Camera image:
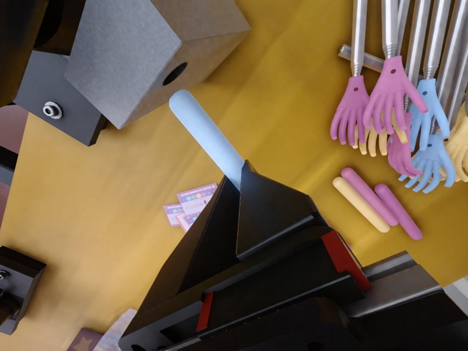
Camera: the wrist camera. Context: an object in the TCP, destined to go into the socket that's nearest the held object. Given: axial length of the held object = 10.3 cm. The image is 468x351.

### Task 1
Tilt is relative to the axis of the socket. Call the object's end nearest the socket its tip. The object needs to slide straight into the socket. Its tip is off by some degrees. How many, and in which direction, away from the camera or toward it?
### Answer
3 degrees, away from the camera.
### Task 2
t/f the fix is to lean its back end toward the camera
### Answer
false
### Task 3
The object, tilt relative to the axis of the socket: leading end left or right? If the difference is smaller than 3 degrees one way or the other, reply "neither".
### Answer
neither
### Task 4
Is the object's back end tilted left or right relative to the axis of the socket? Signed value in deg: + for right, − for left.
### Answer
-1
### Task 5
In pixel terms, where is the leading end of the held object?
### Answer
(174, 94)
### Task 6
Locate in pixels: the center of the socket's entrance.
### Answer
(175, 74)
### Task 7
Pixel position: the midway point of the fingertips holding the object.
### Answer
(249, 183)
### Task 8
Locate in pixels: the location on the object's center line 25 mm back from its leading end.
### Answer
(206, 132)
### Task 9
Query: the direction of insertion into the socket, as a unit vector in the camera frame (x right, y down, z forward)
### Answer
[-0.63, -0.71, -0.32]
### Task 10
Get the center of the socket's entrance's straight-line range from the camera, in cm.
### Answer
11.4 cm
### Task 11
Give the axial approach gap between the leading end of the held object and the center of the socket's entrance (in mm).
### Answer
6.5
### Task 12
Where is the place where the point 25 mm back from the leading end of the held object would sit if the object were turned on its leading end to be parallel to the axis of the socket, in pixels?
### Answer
(207, 131)
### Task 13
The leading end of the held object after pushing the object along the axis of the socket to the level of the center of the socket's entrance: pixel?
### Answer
(165, 83)
